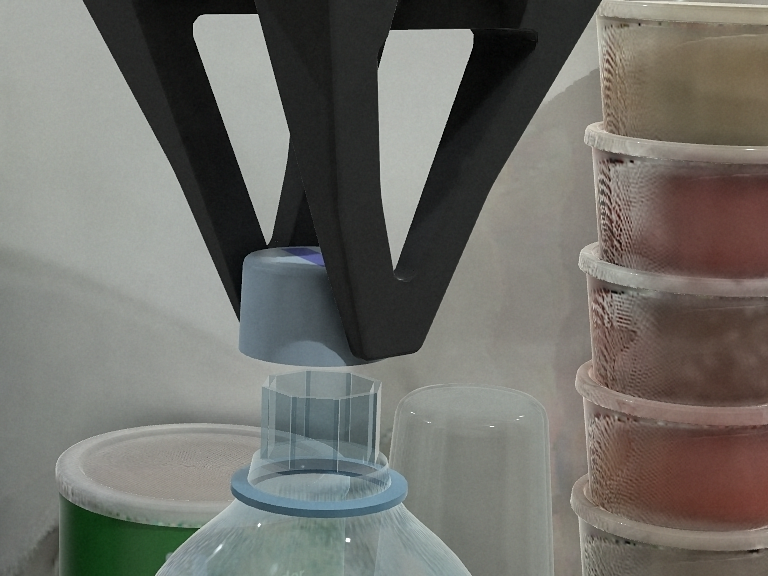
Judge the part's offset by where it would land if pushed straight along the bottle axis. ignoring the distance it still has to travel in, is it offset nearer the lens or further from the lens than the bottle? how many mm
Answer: further from the lens, 4.1 mm
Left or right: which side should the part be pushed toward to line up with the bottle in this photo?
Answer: right
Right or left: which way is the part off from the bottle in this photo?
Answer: It's off to the left.
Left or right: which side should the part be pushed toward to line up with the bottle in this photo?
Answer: right
